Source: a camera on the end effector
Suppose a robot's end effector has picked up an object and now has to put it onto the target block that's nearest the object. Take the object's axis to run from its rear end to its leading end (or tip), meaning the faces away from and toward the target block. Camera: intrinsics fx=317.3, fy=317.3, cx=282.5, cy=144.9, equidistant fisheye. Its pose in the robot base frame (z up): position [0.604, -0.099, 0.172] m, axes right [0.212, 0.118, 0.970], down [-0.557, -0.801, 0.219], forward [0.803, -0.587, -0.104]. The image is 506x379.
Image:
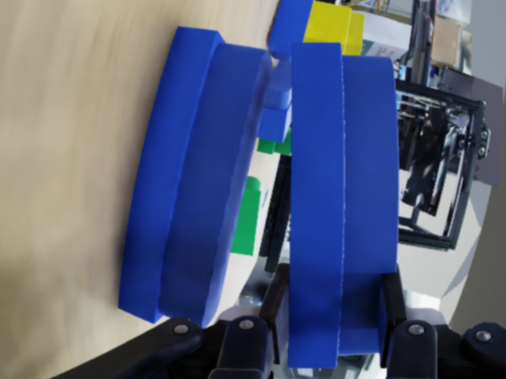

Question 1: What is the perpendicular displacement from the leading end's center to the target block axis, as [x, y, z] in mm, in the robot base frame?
[2.1, -2.3, 0.0]

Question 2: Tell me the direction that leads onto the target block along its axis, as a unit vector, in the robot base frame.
[0.00, 0.00, -1.00]

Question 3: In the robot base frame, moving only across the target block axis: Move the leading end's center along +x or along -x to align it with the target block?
+x

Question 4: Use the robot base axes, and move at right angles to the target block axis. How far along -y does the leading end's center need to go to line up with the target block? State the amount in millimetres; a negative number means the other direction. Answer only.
2.3

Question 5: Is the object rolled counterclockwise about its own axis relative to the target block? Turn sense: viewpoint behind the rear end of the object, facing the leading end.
No

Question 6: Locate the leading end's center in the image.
(291, 208)

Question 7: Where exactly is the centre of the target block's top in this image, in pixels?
(236, 195)

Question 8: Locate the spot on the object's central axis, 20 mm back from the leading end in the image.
(341, 208)

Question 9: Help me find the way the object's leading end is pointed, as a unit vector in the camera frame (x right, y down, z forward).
[-1.00, 0.00, 0.07]

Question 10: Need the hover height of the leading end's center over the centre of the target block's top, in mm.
23.6

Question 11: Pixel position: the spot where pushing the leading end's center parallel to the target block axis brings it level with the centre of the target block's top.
(235, 194)
